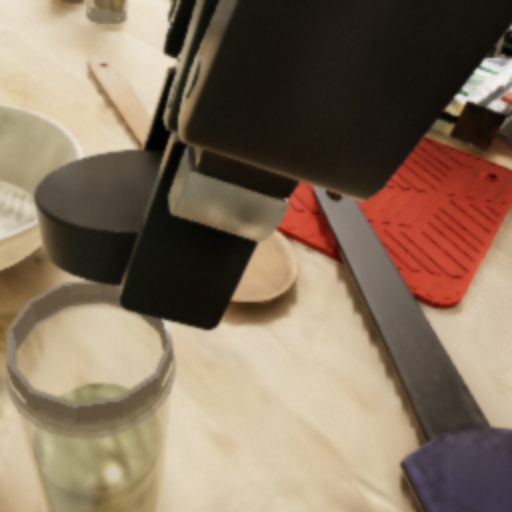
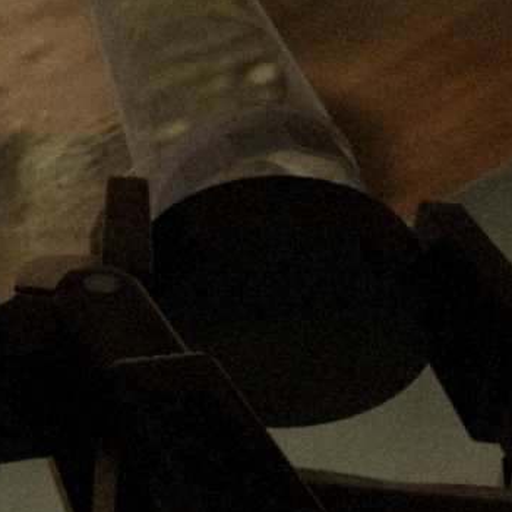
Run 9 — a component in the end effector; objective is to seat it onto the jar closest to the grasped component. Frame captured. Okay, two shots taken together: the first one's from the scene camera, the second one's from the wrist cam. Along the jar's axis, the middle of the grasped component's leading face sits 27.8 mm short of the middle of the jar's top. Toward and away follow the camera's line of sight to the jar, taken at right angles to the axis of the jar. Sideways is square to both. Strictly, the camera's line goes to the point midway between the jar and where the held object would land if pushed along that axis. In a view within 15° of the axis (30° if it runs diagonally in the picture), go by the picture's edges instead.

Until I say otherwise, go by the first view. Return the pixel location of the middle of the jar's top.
(90, 335)

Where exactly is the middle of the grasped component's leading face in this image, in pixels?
(146, 231)

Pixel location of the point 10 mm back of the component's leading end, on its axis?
(144, 194)

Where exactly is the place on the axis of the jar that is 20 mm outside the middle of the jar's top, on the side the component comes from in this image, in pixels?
(86, 282)

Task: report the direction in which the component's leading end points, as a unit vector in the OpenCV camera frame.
[0.00, 0.84, 0.55]

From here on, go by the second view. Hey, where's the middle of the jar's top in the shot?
(267, 230)

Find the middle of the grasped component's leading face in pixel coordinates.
(271, 281)

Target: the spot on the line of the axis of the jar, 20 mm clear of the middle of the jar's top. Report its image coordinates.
(300, 301)

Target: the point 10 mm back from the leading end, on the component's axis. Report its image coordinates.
(277, 328)

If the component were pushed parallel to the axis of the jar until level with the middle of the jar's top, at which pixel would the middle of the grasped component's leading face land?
(227, 180)

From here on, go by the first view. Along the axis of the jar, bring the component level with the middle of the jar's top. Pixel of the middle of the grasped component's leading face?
(144, 307)

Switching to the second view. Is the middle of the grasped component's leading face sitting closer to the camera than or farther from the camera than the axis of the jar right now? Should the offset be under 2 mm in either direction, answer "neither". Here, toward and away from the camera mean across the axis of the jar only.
Closer

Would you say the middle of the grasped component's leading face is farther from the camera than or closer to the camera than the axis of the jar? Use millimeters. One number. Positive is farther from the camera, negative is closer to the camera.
-17

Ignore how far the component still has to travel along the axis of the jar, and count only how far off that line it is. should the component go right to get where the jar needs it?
yes

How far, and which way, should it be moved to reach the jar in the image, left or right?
3 mm right

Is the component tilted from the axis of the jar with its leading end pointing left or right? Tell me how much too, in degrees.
Right, 13°

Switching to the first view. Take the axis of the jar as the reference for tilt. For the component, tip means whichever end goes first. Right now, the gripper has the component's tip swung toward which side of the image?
Right
